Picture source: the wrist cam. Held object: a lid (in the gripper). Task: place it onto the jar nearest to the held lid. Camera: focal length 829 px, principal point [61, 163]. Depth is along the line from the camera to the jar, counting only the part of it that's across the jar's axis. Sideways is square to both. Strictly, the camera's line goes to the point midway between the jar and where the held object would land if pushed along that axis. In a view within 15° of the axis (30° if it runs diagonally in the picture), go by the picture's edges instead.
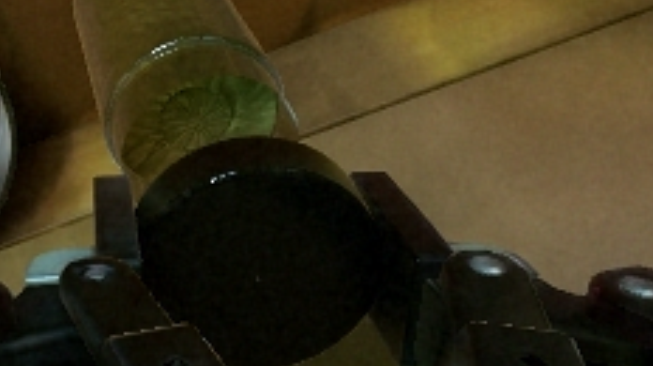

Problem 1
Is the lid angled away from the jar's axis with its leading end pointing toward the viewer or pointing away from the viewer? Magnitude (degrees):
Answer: 9° away

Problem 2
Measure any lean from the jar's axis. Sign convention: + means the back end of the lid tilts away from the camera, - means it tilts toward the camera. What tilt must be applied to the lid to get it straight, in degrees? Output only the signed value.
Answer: +9

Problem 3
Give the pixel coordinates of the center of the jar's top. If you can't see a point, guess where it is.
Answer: [196, 124]

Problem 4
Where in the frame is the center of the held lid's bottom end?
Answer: [245, 240]

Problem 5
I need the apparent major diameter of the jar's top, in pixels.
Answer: 162

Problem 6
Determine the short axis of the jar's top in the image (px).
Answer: 131

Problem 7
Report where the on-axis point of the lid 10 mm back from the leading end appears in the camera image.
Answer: [255, 271]

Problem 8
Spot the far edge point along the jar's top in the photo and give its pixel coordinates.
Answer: [221, 182]

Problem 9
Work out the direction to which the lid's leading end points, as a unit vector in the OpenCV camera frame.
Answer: [0.02, -0.47, 0.88]

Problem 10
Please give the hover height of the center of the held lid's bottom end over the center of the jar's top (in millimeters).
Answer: 43

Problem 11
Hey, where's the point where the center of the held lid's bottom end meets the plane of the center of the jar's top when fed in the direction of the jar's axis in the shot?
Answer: [195, 124]
